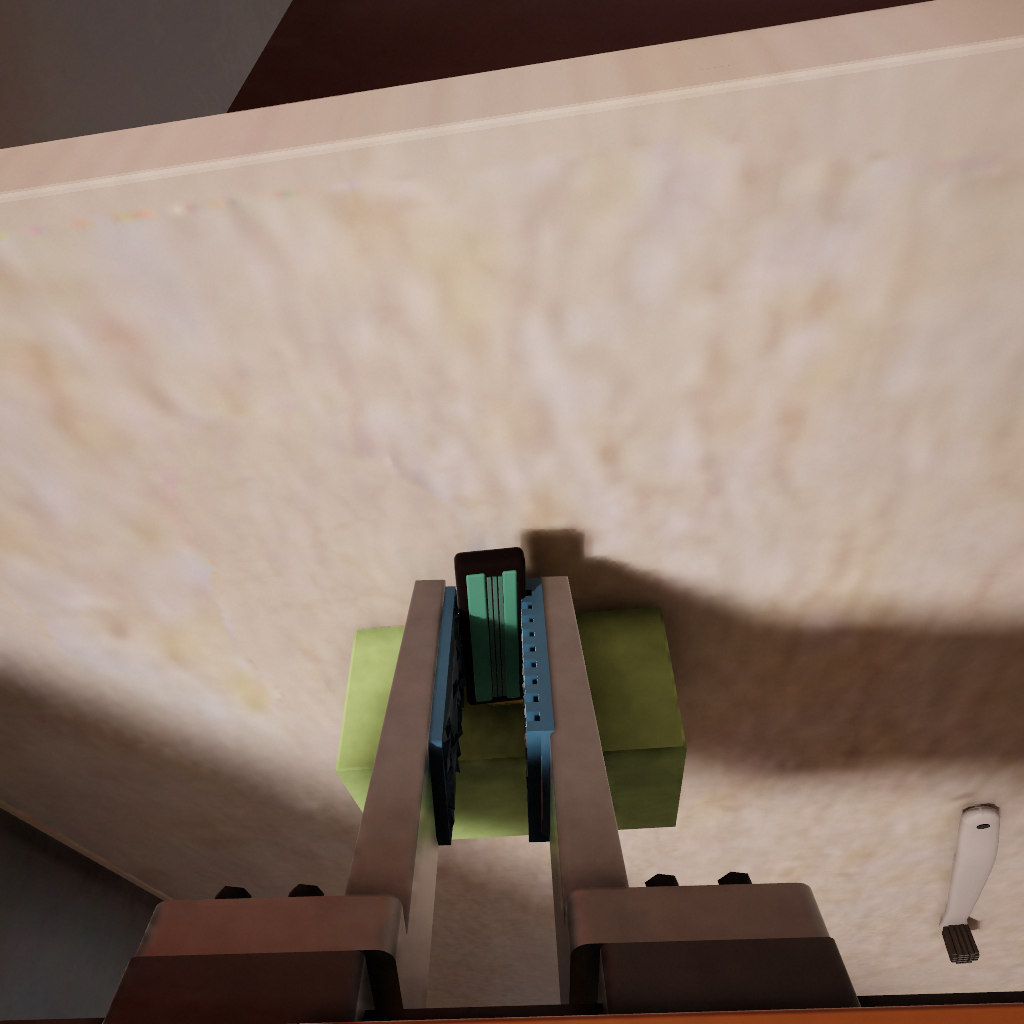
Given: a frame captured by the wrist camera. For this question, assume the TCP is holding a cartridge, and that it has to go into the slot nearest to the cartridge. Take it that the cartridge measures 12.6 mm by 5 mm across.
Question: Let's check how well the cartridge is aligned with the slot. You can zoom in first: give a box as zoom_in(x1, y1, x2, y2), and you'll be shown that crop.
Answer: zoom_in(370, 520, 620, 770)
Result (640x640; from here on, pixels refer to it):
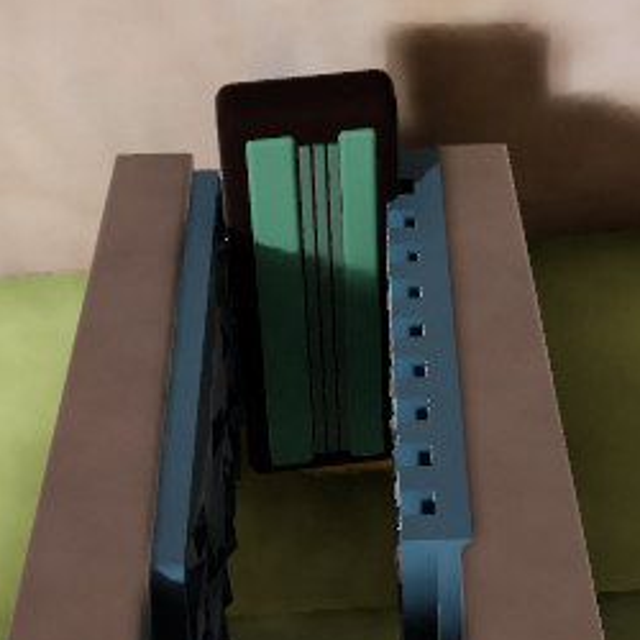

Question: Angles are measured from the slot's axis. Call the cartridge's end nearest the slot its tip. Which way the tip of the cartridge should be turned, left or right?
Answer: It should be turned to the right.

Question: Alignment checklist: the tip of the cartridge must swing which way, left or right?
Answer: right

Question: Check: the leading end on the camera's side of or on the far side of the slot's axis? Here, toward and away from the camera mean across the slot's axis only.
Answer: camera's side

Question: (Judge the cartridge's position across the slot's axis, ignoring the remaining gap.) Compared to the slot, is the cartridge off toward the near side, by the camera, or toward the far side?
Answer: Toward the near side, 2.1 mm.

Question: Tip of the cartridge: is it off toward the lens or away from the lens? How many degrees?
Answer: Toward the lens, 7°

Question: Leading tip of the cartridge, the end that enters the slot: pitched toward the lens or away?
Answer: Toward the lens

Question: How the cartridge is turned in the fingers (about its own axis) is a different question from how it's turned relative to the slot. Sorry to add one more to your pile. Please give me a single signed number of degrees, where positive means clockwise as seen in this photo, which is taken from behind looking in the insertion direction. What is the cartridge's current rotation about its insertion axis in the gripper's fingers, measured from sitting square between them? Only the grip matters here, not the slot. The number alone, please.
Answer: -6

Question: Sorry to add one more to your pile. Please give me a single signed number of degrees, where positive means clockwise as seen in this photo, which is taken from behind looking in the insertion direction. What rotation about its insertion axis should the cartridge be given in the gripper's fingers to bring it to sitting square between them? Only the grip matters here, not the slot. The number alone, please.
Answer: 6

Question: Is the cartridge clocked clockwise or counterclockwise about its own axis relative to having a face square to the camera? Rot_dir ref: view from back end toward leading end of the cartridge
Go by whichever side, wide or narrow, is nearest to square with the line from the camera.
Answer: counterclockwise

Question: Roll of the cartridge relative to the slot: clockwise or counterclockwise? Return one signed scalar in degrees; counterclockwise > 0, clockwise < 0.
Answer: 7

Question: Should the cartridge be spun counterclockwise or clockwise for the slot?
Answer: Clockwise
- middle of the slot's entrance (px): (373, 435)
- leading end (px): (323, 450)
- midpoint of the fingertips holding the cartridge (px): (315, 280)
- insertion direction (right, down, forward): [0.11, 0.66, 0.74]
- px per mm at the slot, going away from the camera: 10.6
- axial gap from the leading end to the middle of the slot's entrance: 3.4 mm
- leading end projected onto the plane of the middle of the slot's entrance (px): (328, 470)
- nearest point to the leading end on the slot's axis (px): (369, 415)
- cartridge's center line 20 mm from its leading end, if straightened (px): (291, 318)
